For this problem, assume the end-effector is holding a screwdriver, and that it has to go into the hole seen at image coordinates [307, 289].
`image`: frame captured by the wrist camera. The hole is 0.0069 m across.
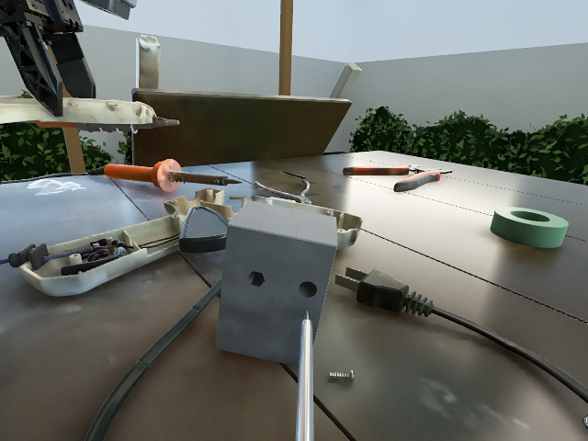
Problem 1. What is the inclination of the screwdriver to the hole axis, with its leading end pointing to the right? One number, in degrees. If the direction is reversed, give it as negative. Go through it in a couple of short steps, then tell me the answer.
Leading end at [306, 311]
30 mm back along its center line: [306, 375]
If it were straight, that would be at [299, 373]
The difference has a component of 7.1 px to the right
At about 3.48 px/mm, that's 7.1 / 3.48 = 2.0 mm
Its rear end leans asin(2.0 / 30) = 4° that way, so its leading end points to the left
Answer: -4
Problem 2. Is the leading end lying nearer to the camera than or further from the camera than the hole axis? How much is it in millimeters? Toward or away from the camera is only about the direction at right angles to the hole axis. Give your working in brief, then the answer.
Leading end at [306, 311], hole at [307, 289]
Gap along the axis ≈ 2.5 mm
Pushed straight in, it lands at [307, 307]
Its miss has a component of 18.1 px further from the camera
Scale that way ≈ 2.27 px/mm
Offset = 18.1 / 2.27 = 8.0 mm
Answer: Further, 8.0 mm
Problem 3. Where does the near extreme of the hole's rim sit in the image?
[308, 281]
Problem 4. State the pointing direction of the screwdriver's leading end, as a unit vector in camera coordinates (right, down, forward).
[0.04, -0.36, 0.93]
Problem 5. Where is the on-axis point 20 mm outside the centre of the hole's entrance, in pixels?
[303, 323]
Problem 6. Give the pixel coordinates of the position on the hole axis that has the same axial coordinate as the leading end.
[307, 293]
